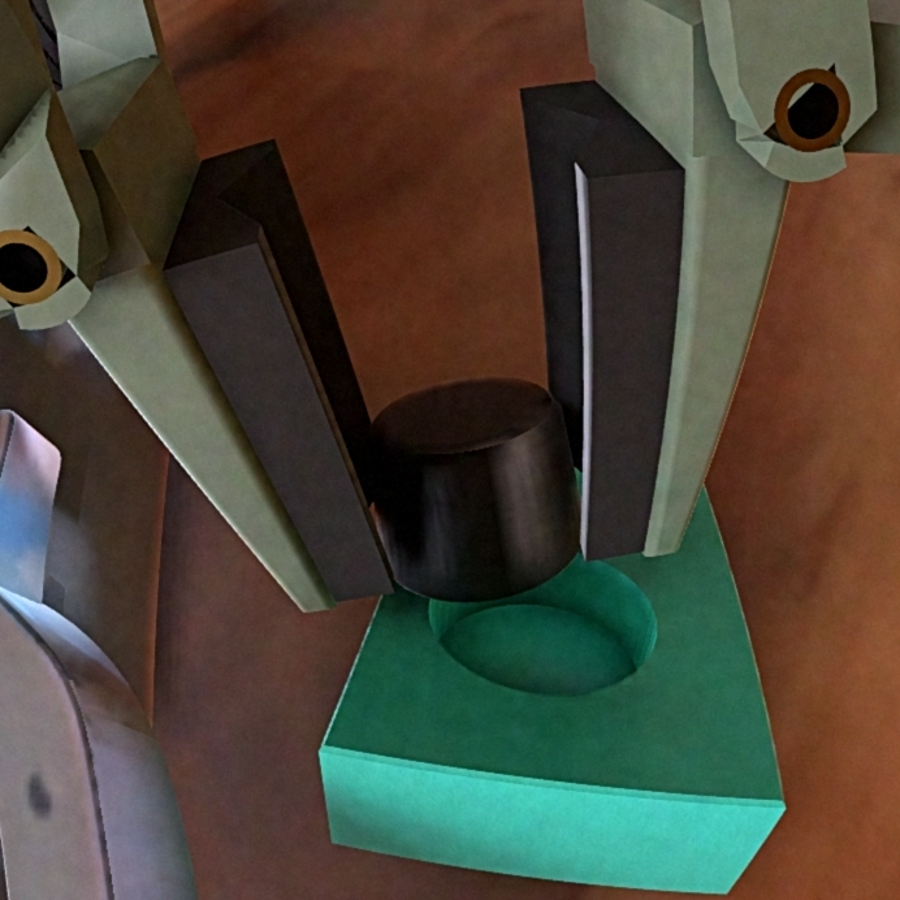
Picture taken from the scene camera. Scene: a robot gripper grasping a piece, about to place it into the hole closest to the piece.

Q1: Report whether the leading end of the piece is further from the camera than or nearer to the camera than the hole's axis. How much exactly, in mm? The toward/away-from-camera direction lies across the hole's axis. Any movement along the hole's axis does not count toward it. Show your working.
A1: Leading end at (482, 538), hole at (544, 610)
Gap along the axis ≈ 7.1 mm
Pushed straight in, it lands at (480, 578)
Its miss has a component of 25.5 px further from the camera
Scale that way ≈ 4.32 px/mm
Offset = 25.5 / 4.32 = 5.9 mm
Final answer: Further, 5.9 mm
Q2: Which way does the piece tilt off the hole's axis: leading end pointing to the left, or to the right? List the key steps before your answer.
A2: Leading end at (482, 538)
10 mm back along its center line: (472, 476)
If it were straight, that would be at (486, 474)
The difference has a component of 13.7 px to the left
At about 7.52 px/mm, that's 13.7 / 7.52 = 1.8 mm
Its tail end leans asin(1.8 / 10) = 10° that way, so its leading end points to the right
Final answer: Right
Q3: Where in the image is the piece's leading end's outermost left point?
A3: (384, 543)
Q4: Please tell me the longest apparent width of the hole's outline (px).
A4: 230 px
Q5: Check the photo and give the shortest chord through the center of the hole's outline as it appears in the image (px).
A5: 146 px
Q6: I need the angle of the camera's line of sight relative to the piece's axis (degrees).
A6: 56 deg
